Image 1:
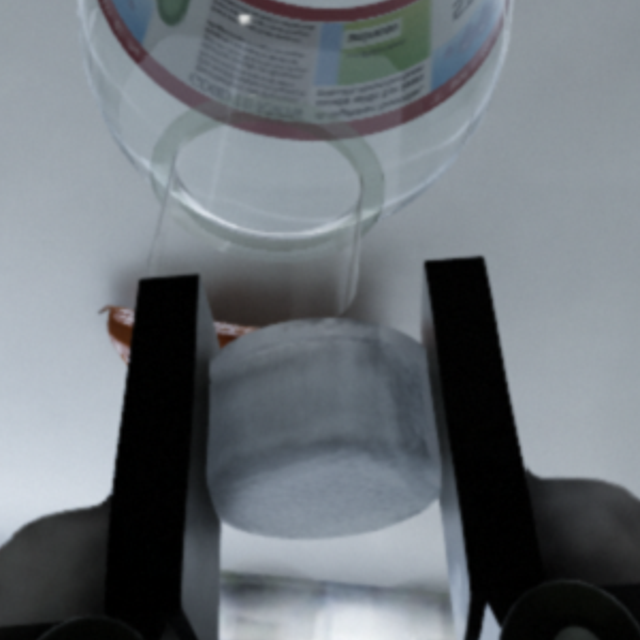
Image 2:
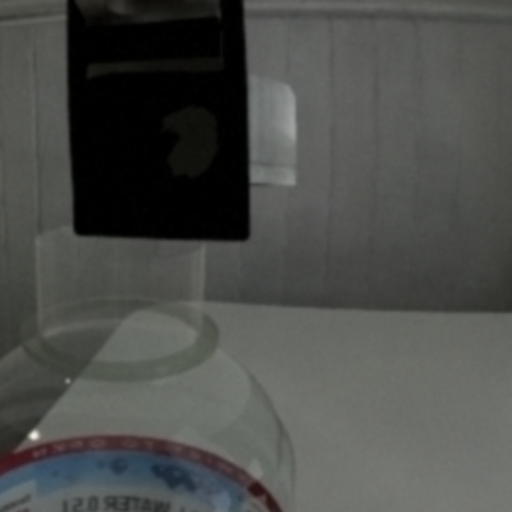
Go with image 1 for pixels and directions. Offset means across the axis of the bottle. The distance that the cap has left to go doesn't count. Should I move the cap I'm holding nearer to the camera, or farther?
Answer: I should move it nearer.

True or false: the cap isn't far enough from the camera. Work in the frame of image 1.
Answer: False

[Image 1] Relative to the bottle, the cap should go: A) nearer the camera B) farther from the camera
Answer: A

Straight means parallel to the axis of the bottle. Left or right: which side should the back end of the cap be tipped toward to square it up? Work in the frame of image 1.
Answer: Left

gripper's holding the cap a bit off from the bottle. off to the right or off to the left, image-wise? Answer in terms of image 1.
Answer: to the right

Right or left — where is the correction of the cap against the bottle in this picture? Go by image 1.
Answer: Left

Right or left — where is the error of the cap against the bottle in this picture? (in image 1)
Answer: Right
